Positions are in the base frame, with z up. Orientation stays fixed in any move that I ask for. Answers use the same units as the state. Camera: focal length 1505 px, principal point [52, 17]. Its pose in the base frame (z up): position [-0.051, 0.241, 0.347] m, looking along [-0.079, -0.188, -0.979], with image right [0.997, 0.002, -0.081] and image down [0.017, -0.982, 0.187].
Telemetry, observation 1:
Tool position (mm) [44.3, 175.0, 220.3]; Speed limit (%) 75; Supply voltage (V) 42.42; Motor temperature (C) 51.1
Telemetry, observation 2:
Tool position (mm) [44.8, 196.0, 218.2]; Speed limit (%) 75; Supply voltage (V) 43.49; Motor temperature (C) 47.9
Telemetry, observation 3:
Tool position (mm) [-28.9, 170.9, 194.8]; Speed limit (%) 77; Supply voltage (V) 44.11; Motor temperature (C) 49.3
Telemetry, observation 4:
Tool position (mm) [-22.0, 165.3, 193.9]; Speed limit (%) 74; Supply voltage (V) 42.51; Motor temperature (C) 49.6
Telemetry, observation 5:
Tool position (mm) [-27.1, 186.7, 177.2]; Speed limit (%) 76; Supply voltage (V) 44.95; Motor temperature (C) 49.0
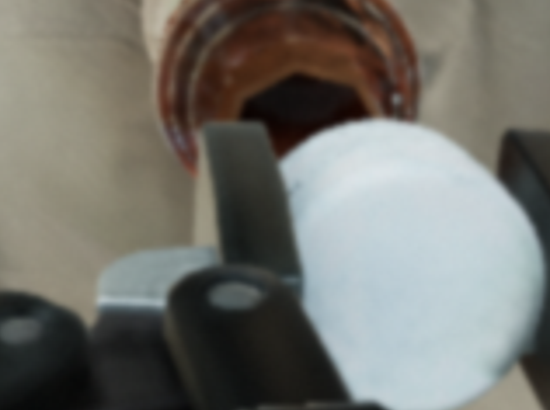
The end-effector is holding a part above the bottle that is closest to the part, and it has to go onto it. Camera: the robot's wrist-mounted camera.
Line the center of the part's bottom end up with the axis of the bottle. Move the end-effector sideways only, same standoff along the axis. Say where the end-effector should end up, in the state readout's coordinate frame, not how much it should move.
[-32.0, 188.2, 177.2]
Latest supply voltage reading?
44.95 V
